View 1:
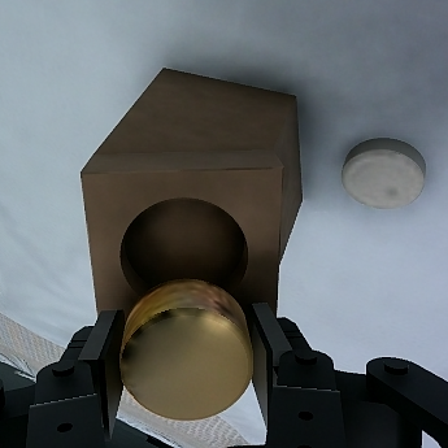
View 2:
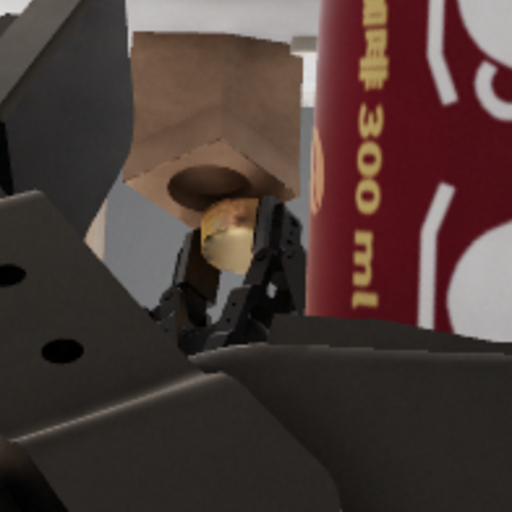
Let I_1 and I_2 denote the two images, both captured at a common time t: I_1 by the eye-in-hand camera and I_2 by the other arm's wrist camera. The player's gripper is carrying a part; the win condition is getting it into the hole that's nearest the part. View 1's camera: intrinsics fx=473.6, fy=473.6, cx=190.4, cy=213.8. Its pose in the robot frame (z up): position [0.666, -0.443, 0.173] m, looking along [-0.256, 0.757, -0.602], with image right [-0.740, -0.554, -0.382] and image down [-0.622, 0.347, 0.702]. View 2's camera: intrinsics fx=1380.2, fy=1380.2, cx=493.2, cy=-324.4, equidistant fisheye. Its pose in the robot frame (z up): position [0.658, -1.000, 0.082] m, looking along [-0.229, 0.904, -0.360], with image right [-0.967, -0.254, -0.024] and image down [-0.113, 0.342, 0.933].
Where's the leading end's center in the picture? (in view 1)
(186, 333)
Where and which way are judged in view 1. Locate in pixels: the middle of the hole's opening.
(184, 258)
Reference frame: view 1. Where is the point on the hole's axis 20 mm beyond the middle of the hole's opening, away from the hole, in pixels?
(183, 290)
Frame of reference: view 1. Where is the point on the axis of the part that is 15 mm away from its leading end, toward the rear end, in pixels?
(186, 361)
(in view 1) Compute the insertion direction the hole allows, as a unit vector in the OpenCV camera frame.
[-0.01, -0.37, 0.93]
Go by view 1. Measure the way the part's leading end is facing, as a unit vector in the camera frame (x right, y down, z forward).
[-0.02, -0.33, 0.94]
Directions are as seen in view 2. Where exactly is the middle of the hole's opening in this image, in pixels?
(210, 189)
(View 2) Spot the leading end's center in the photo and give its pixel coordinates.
(242, 221)
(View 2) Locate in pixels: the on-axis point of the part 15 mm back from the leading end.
(242, 246)
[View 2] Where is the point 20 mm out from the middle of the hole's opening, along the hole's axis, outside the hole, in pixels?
(209, 224)
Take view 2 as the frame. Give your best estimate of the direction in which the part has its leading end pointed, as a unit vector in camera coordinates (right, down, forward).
[-0.12, -0.52, 0.84]
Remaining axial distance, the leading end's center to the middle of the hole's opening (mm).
5.5 mm
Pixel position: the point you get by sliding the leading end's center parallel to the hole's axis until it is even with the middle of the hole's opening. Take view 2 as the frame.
(242, 212)
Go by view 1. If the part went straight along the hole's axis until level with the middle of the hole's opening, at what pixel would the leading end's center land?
(186, 323)
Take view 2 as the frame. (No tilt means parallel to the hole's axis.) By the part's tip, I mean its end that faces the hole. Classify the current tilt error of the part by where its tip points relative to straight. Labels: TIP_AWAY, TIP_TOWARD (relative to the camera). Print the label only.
TIP_AWAY
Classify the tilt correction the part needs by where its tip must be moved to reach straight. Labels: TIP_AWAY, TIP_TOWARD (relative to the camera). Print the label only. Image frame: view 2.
TIP_TOWARD
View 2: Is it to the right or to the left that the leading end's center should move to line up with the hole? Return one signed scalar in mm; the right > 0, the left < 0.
-15.8
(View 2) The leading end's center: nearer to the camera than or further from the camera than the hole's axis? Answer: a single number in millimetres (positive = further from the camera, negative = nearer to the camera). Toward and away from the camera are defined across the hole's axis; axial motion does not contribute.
+19.6
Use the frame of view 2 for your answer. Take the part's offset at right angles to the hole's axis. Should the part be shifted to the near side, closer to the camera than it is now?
Yes
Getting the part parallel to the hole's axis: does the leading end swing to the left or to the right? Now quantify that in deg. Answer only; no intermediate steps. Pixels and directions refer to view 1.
right, 1°
